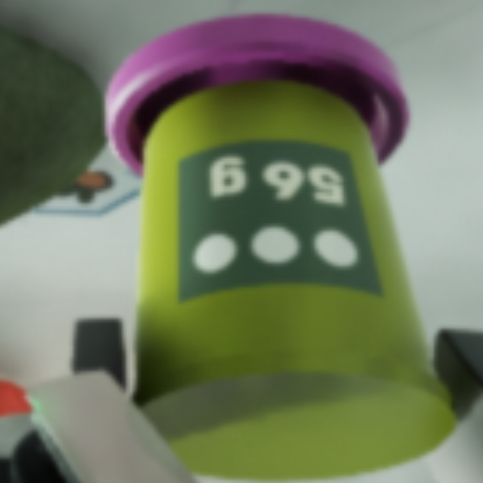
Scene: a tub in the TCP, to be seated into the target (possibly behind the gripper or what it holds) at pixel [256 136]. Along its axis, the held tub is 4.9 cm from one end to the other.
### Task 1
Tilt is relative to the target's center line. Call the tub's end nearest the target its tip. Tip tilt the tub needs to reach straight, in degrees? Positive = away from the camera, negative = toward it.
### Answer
-2°
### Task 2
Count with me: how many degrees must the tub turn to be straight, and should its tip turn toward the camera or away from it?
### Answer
2 degrees, toward the camera.
